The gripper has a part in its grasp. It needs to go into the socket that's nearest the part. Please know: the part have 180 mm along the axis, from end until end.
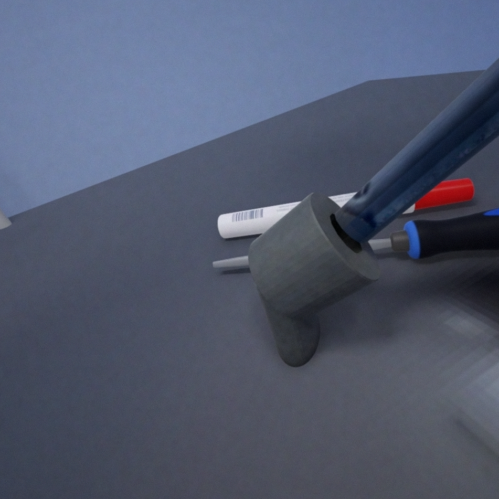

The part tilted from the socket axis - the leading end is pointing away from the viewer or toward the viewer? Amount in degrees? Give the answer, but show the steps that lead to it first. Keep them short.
If it were straight, the part would be seen about 75° from end-on
It's seen about 71° from end-on
Its tail end leans 75 - 71 = 4° toward the viewer, so its leading end points away from the viewer
Answer: 4 degrees away
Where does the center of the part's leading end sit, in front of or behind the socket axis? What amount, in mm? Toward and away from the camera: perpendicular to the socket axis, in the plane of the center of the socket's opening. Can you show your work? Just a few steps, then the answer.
Leading end at [350, 227], socket at [346, 233]
Gap along the axis ≈ 1.1 mm
Pushed straight in, it lands at [348, 228]
Its miss has a component of 4.1 px away from the viewer
Scale that way ≈ 0.87 px/mm
Offset = 4.1 / 0.87 = 4.7 mm
Answer: 4.7 mm behind
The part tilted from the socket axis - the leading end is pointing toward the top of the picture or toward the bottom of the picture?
Down
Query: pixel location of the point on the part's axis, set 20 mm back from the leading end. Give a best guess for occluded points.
[400, 183]
